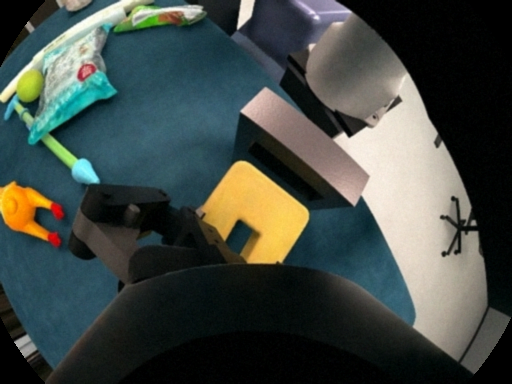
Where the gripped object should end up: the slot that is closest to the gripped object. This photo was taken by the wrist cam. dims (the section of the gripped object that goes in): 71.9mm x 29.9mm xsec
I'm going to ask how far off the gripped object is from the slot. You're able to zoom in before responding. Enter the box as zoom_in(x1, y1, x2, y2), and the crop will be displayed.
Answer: zoom_in(200, 90, 390, 280)
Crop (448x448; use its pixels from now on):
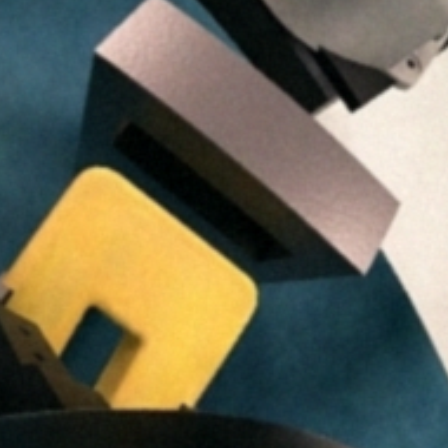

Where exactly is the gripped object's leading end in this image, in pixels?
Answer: [173, 228]

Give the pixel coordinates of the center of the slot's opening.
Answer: [198, 196]

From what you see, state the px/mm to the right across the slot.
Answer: 2.9

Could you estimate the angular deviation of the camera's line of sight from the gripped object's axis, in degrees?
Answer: 76

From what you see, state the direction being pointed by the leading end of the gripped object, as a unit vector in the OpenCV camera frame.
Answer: [0.58, -0.80, 0.16]

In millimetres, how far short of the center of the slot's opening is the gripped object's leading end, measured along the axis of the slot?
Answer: 14.9 mm

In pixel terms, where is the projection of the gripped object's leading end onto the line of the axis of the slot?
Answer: [174, 229]

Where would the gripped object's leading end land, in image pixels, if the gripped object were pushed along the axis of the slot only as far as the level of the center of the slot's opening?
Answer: [197, 195]

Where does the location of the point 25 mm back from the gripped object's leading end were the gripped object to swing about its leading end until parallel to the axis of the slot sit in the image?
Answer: [129, 287]

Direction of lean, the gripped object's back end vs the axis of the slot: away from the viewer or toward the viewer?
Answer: Away

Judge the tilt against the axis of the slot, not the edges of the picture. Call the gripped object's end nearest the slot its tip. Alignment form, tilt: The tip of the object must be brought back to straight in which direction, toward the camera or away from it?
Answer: The tip must be brought back 2° away from the camera.

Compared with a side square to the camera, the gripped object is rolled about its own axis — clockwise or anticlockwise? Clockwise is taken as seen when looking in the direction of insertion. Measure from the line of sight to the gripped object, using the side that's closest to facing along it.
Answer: Clockwise

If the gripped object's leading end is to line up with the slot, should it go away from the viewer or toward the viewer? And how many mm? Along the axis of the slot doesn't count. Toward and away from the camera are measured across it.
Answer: Can't tell exactly from this view: somewhere between 5.0 mm toward and 5.0 mm away. A closer look or another angle would help.

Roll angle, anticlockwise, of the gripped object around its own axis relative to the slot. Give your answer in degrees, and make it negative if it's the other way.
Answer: -4
